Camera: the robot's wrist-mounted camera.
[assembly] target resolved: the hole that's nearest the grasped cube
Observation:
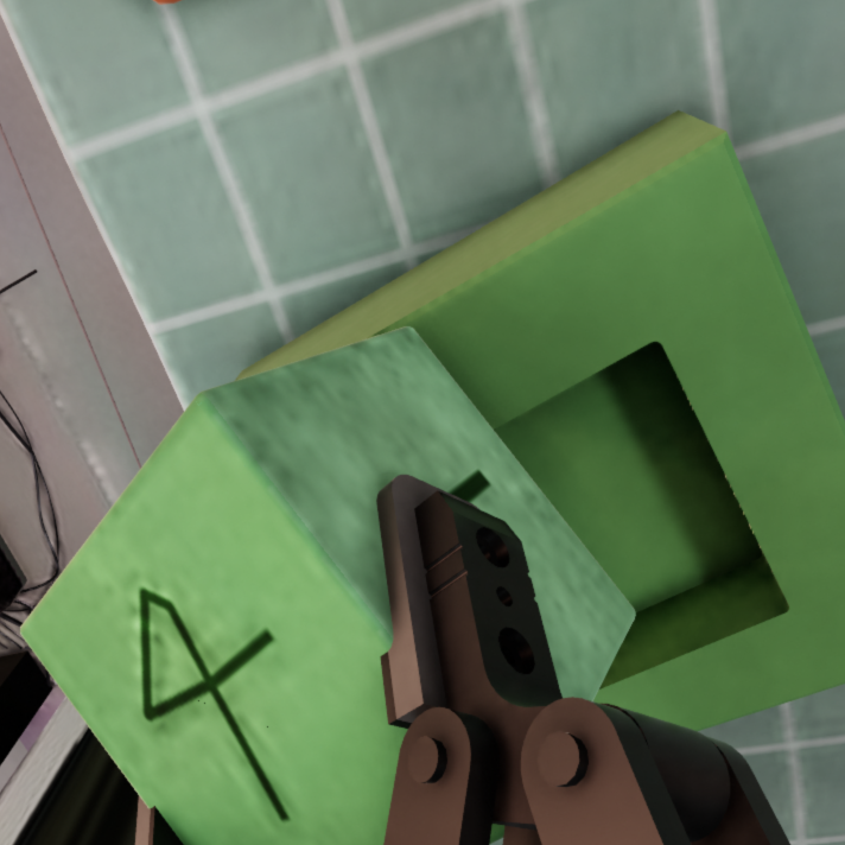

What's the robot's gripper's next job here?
Swing the grasped cube's back end 20.6 degrees right and 9.6 degrees farther from the camera, pivoting on its leading end. Roll it 14.4 degrees clockwise, as seen from its back end. Shift the grasped cube 36.5 mm right and 11.1 mm farther from the camera. Then slide it straight in.
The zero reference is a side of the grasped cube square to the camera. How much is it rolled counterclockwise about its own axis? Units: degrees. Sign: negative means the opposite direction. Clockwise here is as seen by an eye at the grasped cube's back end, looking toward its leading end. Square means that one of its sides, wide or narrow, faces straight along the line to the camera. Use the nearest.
-3.3
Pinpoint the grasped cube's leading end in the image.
(415, 559)
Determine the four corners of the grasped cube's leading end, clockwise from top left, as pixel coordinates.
(227, 503), (411, 322), (653, 628), (418, 754)
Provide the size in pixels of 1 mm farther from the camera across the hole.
3.6
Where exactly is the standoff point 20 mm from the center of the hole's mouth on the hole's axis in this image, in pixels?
(587, 608)
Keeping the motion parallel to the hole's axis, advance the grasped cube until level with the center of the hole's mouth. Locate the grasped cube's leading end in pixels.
(422, 515)
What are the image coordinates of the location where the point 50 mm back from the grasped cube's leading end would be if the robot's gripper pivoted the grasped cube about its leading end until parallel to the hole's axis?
(388, 728)
